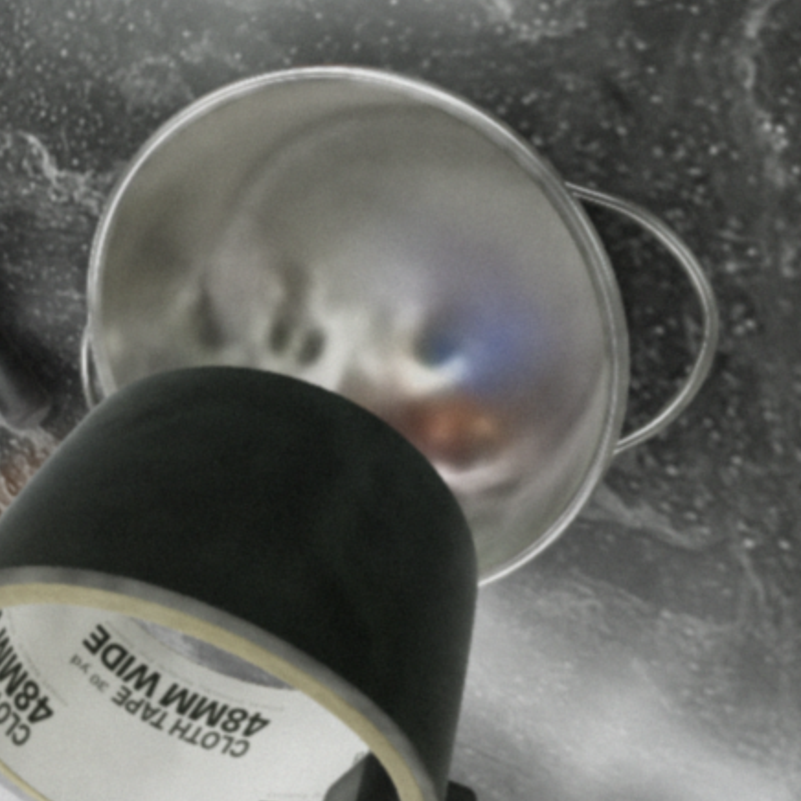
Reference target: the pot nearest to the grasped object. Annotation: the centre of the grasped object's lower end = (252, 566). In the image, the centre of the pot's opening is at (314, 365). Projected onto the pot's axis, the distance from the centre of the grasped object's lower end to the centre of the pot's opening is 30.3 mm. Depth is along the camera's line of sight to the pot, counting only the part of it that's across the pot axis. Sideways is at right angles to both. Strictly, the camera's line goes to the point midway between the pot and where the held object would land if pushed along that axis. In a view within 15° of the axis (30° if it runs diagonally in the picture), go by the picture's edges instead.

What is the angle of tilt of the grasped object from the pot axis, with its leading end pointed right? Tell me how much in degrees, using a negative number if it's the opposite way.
-11
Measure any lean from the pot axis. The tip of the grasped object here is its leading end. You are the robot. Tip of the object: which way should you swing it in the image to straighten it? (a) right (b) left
a
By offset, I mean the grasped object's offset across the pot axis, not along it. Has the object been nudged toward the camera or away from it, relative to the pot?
Away from it
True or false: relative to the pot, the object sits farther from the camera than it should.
True
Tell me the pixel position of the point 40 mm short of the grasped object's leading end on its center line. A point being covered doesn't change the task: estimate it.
(179, 733)
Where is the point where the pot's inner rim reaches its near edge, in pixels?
(529, 169)
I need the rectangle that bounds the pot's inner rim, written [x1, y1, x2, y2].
[95, 83, 610, 592]
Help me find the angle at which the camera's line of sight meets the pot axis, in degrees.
33 degrees
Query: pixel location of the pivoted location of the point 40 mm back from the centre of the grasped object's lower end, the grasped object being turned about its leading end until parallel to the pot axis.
(134, 710)
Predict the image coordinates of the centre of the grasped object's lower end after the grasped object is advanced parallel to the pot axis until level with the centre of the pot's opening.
(318, 491)
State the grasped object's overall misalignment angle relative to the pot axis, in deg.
12 degrees
